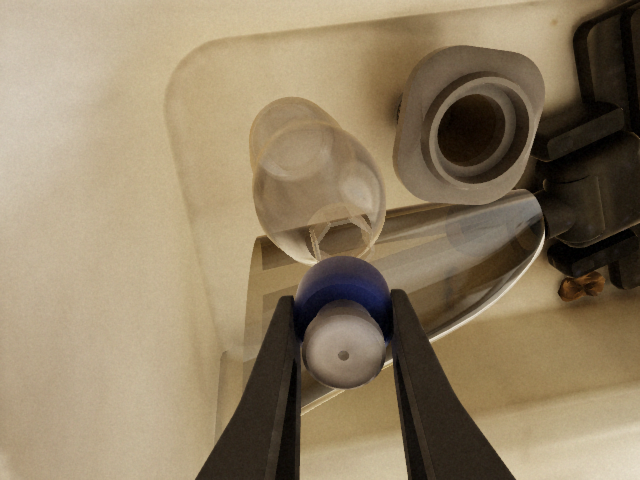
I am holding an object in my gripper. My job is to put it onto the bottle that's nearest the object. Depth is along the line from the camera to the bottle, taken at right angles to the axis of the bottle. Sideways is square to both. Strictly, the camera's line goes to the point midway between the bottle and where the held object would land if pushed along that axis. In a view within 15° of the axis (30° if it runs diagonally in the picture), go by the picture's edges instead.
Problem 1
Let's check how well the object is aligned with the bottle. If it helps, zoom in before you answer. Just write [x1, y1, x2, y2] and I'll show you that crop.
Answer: [220, 150, 480, 410]
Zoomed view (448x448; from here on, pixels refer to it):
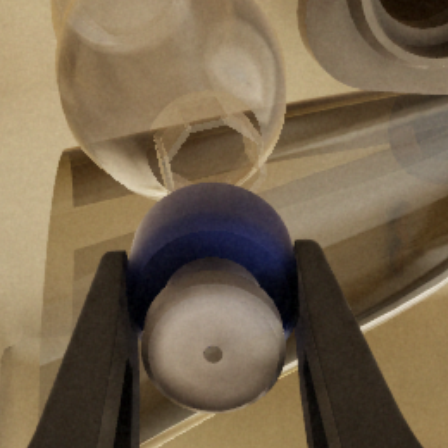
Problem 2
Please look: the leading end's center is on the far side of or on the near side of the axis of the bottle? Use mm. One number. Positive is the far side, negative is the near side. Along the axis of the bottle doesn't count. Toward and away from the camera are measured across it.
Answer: +1.6
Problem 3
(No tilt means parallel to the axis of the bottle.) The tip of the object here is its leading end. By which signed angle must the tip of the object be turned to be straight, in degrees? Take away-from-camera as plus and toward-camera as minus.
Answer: -12°
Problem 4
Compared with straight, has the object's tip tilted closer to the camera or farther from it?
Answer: Farther from the camera.
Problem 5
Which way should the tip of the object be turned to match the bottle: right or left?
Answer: Left
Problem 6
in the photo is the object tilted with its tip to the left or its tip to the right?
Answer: right
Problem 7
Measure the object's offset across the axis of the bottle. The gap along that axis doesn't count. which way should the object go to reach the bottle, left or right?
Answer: right
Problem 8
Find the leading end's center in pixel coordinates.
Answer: (211, 259)
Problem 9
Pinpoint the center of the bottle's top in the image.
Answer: (215, 168)
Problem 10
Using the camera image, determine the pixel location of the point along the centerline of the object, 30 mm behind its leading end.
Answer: (213, 354)
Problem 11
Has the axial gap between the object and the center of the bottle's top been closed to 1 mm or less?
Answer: No
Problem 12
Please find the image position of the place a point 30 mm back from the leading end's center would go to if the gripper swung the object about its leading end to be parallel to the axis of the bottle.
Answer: (258, 380)
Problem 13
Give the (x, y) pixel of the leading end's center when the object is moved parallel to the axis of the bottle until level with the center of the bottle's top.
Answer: (185, 189)
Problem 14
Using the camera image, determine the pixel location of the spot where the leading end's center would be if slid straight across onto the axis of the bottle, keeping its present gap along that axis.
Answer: (248, 234)
